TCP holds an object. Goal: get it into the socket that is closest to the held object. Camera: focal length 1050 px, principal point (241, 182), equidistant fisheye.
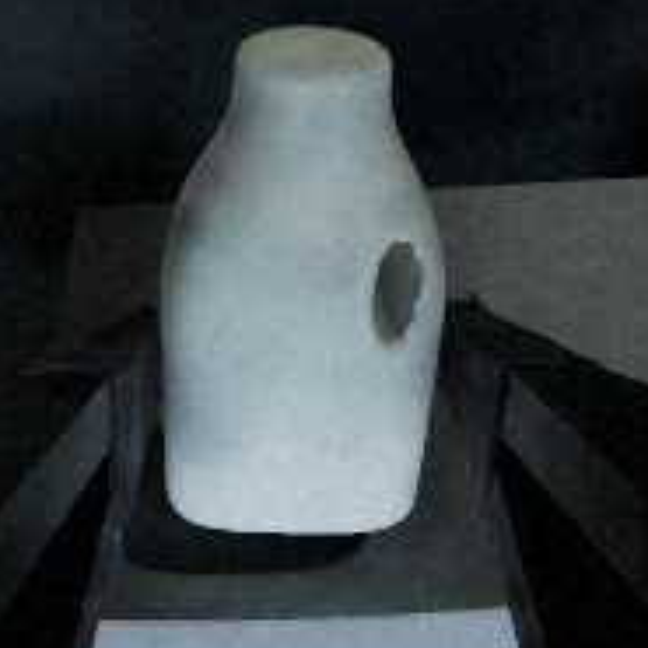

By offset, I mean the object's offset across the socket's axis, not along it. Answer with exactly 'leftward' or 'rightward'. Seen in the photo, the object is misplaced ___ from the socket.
rightward

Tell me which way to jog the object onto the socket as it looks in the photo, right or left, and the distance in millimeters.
Left, 8.6 millimeters

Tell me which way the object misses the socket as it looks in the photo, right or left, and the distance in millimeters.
Right, 8.6 millimeters

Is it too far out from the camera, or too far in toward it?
Too far in toward the camera, 2.3 mm.

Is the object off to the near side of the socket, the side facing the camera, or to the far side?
near

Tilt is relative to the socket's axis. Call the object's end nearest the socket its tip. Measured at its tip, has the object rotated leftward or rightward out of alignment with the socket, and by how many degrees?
Leftward, 8°

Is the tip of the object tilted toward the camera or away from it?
toward

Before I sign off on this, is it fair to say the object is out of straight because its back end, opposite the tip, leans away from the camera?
Yes
